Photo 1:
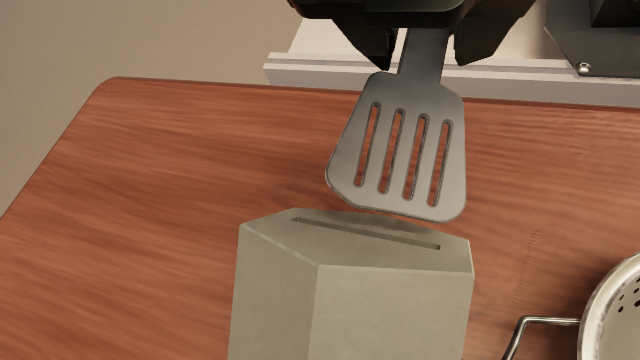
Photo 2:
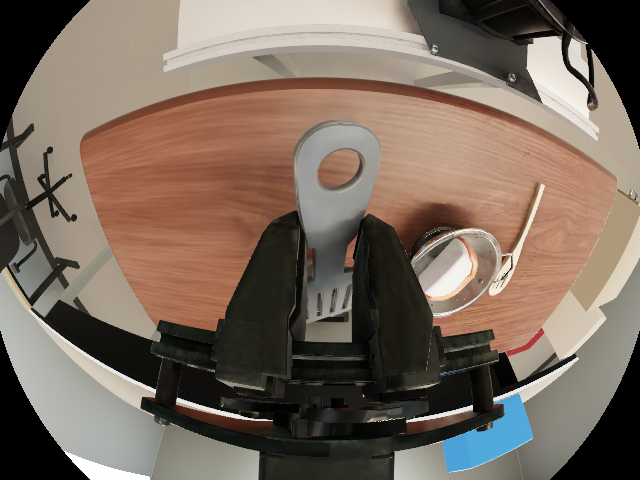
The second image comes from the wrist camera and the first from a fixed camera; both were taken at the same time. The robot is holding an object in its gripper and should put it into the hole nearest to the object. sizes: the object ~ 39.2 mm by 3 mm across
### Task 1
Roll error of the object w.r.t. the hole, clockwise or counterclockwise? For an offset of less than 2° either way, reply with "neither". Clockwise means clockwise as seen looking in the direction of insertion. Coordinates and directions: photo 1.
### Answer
Counterclockwise
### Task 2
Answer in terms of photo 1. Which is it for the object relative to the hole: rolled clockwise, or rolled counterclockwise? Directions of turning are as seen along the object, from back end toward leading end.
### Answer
Counterclockwise
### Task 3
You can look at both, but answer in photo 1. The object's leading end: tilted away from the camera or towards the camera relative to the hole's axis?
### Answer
Towards
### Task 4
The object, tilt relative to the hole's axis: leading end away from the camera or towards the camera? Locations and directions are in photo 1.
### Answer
Towards
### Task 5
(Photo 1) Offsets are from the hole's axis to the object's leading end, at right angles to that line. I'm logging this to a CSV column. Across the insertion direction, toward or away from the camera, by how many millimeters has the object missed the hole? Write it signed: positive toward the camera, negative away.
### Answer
2
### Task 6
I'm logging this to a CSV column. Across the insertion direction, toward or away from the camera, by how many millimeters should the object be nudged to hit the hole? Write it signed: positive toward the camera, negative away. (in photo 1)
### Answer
-2
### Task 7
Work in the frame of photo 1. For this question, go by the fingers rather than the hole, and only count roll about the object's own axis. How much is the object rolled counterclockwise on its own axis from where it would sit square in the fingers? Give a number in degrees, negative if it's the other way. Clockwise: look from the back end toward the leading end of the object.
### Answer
20
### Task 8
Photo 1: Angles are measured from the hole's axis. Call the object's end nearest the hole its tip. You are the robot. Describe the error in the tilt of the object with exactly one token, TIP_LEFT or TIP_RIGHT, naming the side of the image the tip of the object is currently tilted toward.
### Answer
TIP_LEFT
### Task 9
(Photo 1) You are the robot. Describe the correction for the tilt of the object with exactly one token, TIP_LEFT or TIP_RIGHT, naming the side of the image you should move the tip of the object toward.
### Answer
TIP_RIGHT
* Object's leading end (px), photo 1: (388, 216)
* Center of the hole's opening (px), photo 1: (361, 231)
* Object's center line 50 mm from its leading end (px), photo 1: (424, 52)
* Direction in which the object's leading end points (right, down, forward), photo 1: [-0.25, 0.95, -0.20]
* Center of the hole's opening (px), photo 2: (311, 316)
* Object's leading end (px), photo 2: (324, 316)
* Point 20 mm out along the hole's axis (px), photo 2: (309, 311)
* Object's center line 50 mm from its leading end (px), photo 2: (329, 259)
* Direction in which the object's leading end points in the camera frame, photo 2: [-0.03, 0.69, 0.72]
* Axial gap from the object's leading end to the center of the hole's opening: 6 mm
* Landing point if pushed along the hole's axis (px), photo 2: (324, 317)
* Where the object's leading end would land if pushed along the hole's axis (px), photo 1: (386, 237)
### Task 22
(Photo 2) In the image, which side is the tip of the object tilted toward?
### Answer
Left
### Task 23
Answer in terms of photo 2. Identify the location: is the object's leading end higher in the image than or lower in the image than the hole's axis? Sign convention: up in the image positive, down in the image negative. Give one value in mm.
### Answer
-1
